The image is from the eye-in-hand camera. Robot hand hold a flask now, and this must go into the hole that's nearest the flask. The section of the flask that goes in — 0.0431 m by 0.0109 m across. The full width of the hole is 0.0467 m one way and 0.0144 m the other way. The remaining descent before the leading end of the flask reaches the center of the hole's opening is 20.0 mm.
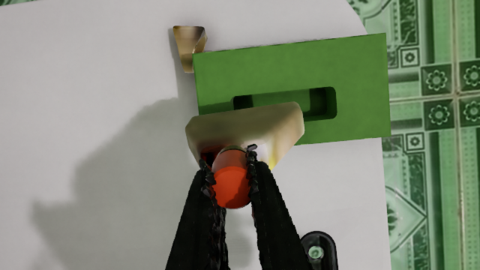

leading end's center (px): (245, 120)
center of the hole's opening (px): (283, 107)
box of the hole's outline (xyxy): [229, 85, 337, 128]
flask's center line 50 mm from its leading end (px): (230, 173)
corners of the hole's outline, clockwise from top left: (229, 96), (335, 85), (337, 118), (232, 128)
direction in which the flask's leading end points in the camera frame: [0.10, -0.32, 0.94]
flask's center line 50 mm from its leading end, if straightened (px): (241, 138)
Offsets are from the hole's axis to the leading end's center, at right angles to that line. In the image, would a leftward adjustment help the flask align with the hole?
No
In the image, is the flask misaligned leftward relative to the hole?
Yes
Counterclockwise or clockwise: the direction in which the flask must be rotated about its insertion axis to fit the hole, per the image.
clockwise
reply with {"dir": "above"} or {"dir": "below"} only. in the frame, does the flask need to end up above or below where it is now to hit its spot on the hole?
{"dir": "above"}
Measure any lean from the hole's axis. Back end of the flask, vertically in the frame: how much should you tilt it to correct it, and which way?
11°, up
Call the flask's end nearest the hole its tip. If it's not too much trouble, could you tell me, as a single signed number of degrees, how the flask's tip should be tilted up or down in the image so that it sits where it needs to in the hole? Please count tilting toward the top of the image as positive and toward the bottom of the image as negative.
-11°
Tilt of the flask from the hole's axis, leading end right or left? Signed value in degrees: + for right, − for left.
3
